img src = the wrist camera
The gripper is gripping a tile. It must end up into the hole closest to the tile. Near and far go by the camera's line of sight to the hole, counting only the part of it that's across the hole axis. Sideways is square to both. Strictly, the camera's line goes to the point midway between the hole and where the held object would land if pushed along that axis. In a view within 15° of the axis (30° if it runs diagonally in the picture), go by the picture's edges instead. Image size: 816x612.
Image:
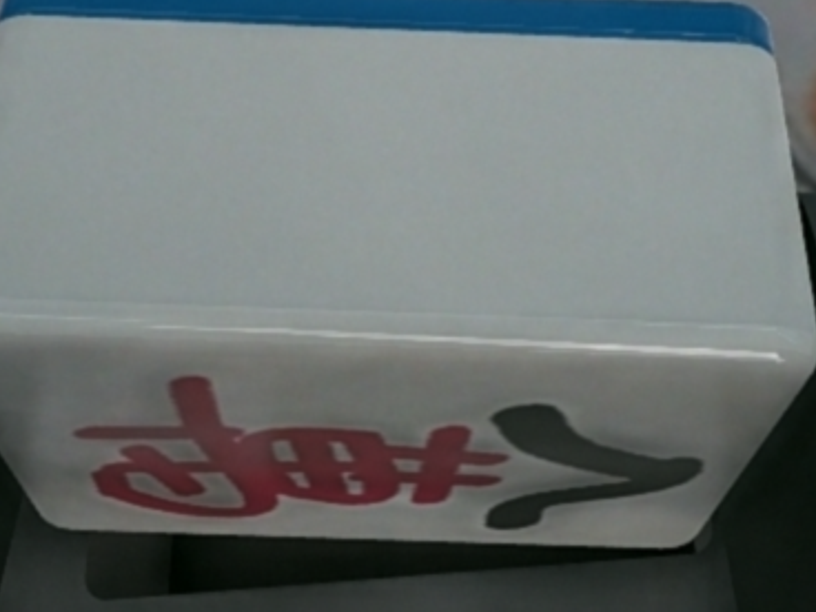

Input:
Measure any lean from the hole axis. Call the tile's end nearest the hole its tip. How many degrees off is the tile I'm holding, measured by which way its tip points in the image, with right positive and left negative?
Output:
-8.8°

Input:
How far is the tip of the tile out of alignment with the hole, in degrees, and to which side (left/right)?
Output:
8.8 degrees, left

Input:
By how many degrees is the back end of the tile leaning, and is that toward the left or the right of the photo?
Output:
8.8°, toward the right.

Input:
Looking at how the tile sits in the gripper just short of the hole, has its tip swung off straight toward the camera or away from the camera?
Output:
Its tip has swung 4.9° away from the camera.

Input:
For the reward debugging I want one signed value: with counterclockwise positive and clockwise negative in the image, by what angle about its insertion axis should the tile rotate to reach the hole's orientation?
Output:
3.4°

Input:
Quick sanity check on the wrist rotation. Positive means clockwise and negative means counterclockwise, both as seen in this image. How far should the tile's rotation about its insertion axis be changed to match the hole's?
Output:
-3.4°

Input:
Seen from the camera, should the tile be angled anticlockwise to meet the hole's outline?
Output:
Yes
